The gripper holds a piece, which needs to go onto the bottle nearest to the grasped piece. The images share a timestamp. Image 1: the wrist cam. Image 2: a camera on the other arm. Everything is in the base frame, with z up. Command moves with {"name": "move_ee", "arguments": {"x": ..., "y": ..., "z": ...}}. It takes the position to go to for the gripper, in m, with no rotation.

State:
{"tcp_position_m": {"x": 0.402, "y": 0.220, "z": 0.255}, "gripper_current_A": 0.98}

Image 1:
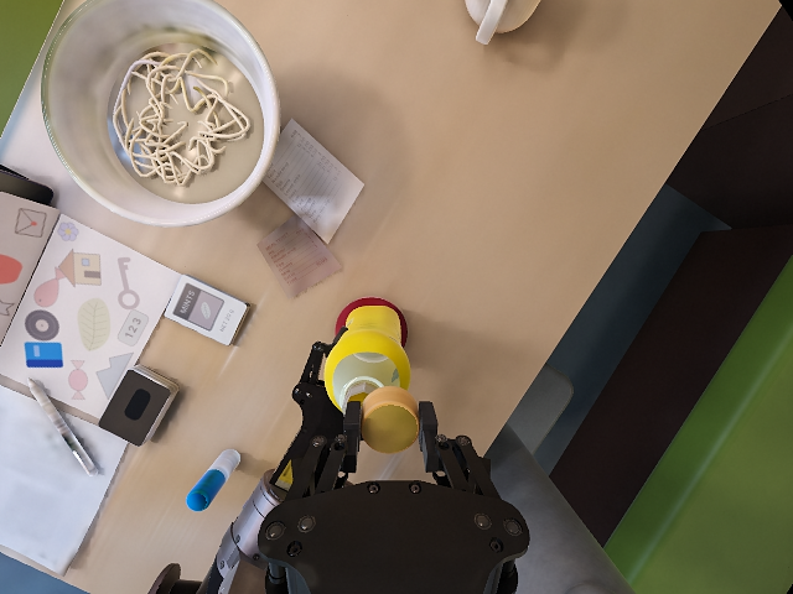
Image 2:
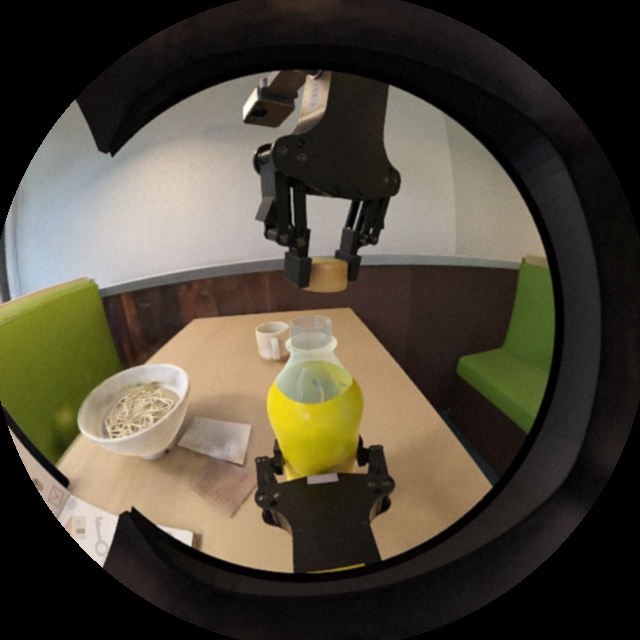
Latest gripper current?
0.98 A
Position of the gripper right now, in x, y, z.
{"x": 0.402, "y": 0.220, "z": 0.255}
